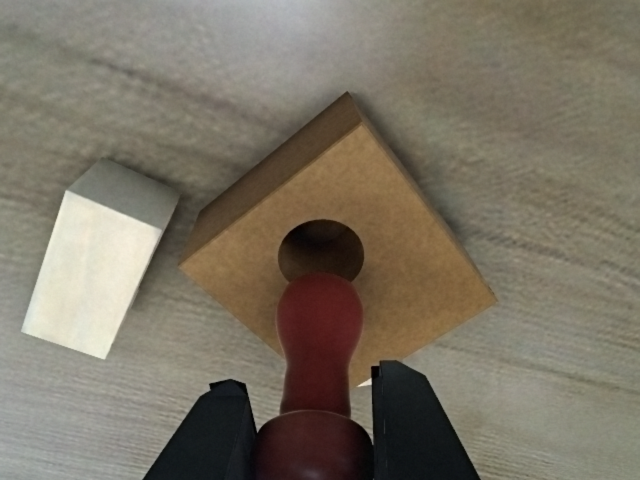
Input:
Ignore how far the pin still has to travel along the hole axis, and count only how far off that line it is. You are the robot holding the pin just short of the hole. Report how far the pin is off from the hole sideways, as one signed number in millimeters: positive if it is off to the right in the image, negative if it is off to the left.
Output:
-1.2 mm
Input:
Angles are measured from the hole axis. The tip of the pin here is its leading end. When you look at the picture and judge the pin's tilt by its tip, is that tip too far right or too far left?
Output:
The tip is too far right.
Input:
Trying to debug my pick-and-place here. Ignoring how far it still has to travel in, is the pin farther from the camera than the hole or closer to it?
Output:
Farther
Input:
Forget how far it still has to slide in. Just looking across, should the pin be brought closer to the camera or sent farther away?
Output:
closer
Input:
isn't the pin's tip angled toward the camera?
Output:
yes
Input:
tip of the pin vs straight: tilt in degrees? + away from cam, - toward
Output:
-12°
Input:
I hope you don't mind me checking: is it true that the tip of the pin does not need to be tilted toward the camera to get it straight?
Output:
Yes
